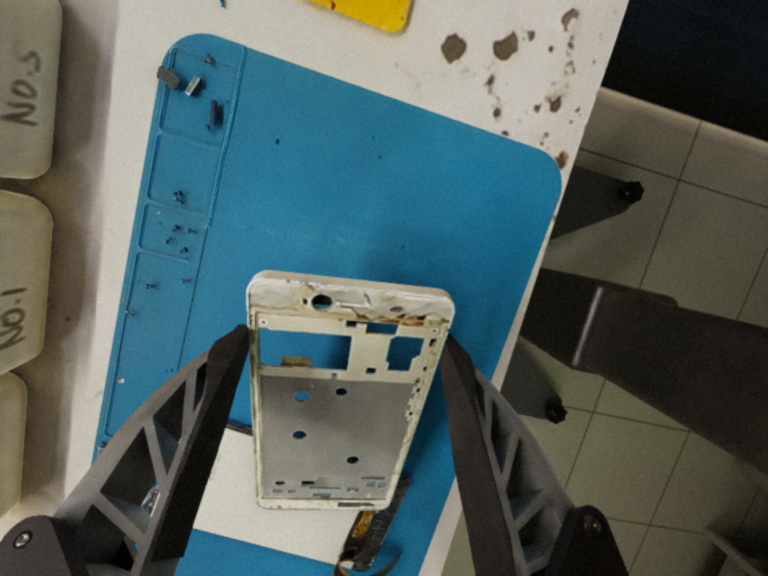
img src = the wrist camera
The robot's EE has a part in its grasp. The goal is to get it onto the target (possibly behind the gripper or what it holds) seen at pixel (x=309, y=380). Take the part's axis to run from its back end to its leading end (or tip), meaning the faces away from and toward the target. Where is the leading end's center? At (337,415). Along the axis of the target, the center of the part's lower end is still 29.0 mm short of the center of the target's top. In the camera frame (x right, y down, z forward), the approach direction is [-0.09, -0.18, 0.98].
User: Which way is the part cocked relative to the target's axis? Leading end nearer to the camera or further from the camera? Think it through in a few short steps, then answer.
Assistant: If it were straight, the part would be seen about 32° from end-on
It's seen about 52° from end-on
Its back end leans 52 - 32 = 20° further from the camera, so its leading end points nearer to the camera
=> nearer
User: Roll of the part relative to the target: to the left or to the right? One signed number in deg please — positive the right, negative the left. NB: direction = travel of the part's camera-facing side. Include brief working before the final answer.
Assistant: Across its leading end, its midline runs from (255,411) to (414,419)
Matched to the target, that would run from (256,403) to (411,426)
So it's rolled about 9° to the left
=> -9
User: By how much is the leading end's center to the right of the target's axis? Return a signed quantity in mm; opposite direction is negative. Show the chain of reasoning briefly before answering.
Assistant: Leading end at (337,415), target at (309,380)
Gap along the axis ≈ 29.0 mm
Pushed straight on, it lands at (340,386)
Its miss has a component of 31.4 px to the right
Scale that way ≈ 1.82 px/mm
Offset = 31.4 / 1.82 = 17.3 mm
=> 17.3
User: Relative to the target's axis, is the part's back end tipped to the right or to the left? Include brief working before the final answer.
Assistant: Leading end at (337,415)
10 mm back along its center line: (336,434)
If it were straight, that would be at (336,428)
The difference has a component of 1.4 px to the right
At about 2.27 px/mm, that's 1.4 / 2.27 = 0.6 mm
Its back end leans asin(0.6 / 10) = 3° that way, so its leading end points to the left
=> right
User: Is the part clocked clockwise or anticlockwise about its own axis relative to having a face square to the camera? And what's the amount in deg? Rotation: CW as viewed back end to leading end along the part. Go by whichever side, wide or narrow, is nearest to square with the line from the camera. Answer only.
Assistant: clockwise, 4°
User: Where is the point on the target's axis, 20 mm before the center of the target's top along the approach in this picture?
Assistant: (304,399)
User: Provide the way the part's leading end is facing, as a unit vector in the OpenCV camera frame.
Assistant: [-0.08, -0.50, 0.86]
